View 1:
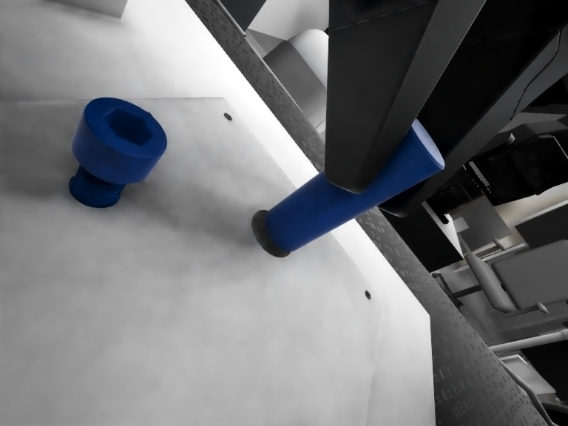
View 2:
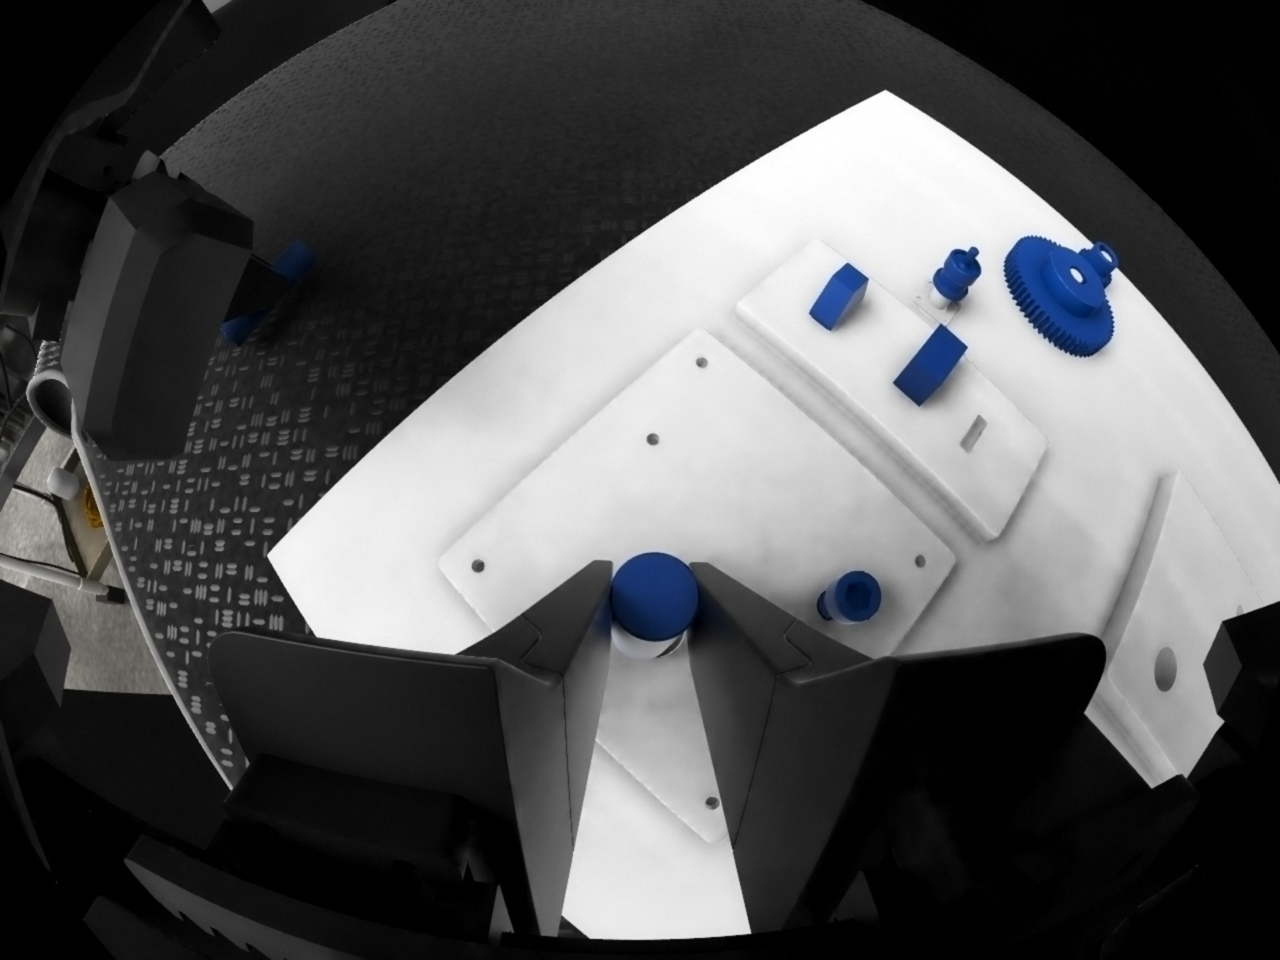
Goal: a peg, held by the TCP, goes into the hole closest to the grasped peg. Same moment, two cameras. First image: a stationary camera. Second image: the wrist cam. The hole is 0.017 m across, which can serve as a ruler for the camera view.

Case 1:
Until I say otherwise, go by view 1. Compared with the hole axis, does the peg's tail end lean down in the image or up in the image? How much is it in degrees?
1.7° down
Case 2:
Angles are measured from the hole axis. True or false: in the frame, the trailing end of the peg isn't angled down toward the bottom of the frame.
False
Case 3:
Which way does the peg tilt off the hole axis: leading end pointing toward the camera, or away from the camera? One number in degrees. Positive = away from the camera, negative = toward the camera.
+4.5
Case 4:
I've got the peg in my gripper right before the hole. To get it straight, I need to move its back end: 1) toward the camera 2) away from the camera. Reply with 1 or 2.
2
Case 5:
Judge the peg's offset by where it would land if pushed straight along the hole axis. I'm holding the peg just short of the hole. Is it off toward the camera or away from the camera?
It's off away from the camera.
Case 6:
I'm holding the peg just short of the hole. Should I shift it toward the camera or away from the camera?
I should shift it toward the camera.
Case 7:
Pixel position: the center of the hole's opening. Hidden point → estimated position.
[273, 232]
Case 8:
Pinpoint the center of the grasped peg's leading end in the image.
[283, 229]
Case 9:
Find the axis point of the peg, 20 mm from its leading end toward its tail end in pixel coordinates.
[328, 200]
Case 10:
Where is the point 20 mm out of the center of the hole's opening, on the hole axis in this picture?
[318, 200]
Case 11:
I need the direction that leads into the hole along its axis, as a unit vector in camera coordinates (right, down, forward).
[-0.67, 0.50, 0.55]
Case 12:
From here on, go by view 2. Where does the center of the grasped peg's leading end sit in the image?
[641, 630]
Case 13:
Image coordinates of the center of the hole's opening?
[654, 625]
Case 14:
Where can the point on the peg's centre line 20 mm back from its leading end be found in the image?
[646, 619]
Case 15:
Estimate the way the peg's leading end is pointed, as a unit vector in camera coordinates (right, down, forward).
[-0.04, 0.39, 0.92]
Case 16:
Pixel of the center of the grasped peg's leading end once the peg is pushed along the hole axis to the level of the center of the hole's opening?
[641, 630]
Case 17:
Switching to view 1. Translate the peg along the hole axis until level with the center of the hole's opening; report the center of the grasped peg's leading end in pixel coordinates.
[280, 231]
